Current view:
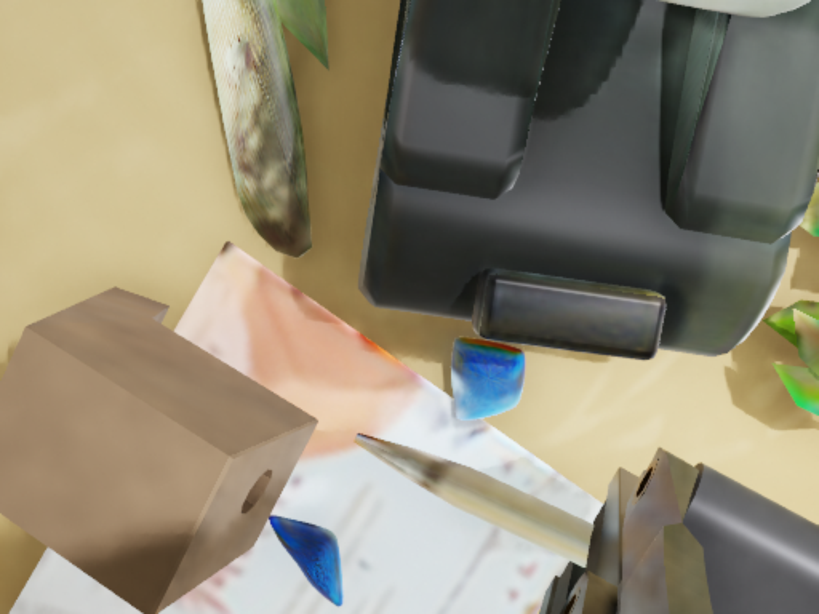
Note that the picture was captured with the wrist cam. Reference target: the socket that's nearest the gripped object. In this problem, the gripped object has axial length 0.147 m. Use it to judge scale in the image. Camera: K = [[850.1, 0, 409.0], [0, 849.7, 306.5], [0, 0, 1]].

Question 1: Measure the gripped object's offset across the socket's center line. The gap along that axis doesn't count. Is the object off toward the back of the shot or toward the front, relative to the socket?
Toward the back
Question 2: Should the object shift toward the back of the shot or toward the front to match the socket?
Toward the front
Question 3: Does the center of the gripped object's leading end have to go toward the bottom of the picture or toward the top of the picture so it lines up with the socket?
down
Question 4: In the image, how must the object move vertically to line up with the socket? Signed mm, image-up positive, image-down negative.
-18 mm
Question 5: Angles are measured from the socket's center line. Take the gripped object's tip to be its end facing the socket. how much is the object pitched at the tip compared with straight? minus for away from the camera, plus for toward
+12°
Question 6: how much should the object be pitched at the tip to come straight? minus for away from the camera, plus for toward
-12°
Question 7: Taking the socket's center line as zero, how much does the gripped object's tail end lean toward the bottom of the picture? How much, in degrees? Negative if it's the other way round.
-7
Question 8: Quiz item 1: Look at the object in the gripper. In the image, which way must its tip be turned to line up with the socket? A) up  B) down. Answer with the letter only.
A
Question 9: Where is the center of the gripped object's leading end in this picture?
(355, 437)
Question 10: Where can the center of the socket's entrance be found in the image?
(257, 491)
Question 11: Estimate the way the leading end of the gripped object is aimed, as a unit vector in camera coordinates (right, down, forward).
[-0.90, -0.43, -0.02]
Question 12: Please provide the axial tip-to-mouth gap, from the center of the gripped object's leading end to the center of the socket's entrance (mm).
8 mm
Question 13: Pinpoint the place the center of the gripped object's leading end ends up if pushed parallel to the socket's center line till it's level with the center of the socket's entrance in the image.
(322, 417)
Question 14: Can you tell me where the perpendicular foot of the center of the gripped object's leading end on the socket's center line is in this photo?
(292, 514)
